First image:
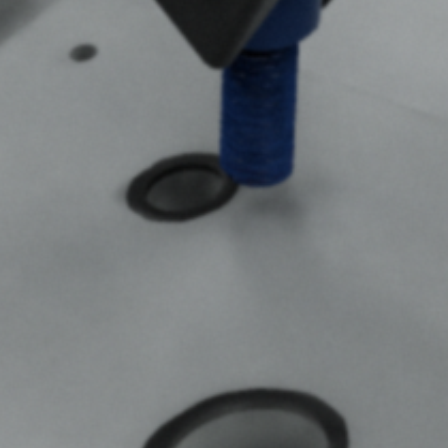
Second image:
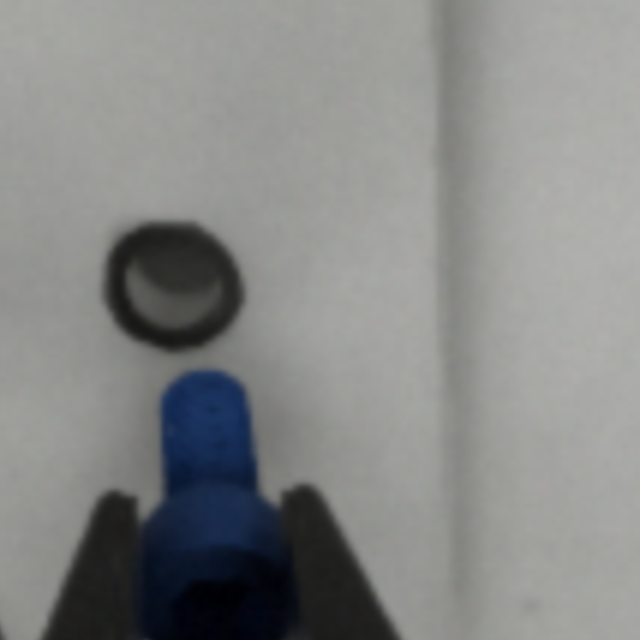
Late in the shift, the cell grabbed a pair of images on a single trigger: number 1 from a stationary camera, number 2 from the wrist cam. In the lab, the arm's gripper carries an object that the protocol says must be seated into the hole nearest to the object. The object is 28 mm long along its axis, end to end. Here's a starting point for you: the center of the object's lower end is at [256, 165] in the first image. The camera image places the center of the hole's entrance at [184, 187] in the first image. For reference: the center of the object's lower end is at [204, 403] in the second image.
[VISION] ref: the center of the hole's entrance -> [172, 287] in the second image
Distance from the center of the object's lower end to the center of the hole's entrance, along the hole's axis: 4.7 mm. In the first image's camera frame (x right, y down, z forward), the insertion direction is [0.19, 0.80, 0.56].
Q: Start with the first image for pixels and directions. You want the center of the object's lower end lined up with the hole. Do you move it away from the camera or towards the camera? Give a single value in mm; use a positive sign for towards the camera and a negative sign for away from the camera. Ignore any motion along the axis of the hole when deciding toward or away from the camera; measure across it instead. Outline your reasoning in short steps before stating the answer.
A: The first image: leading end at [256, 165], hole at [184, 187]
The second image: leading end at [204, 403], hole at [172, 287]
Let g be the gap along the axis, d the offset away from the first image's camera, and s the offset to the right in the first image
s ≈ 8.3 mm
In the first image it looks 0.5 mm out along the axis: 0.82 g + 0.57 d = 0.5
In the second image it looks 9.6 mm out along the axis: 0.35 g - 0.87 d + 0.34 s = 9.6
Solving: g = 4.7 mm, d = -5.9 mm
Answer: -5.9

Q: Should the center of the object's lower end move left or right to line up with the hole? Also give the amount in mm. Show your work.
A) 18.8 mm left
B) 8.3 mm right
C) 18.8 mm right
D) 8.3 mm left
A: Leading end at [256, 165], hole at [184, 187]
Gap along the axis ≈ 4.7 mm
Pushed straight in, it lands at [264, 200]
Its miss has a component of 75.2 px right
Scale that way ≈ 9.1 px/mm
Offset = 75.2 / 9.1 = 8.3 mm
Answer: D

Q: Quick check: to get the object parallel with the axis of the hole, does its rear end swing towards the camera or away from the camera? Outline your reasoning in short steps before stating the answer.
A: If it were straight, the object would be seen about 55° from end-on
It's seen about 51° from end-on
Its rear end leans 55 - 51 = 4° towards the camera, so its leading end points away from the camera
Answer: Away

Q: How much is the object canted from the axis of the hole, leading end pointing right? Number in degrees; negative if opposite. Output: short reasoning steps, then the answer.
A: Leading end at [256, 165]
10 mm back along its center line: [255, 92]
If it were straight, that would be at [240, 91]
The difference has a component of 14.9 px right
At about 9.27 px/mm, that's 14.9 / 9.27 = 1.6 mm
Its rear end leans asin(1.6 / 10) = 9° that way, so its leading end points left
Answer: -9
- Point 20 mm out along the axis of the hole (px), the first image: [149, 39]
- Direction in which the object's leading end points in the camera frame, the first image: [0.03, 0.79, 0.62]
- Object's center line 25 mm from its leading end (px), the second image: [210, 578]
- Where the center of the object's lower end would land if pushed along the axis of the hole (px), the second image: [208, 383]
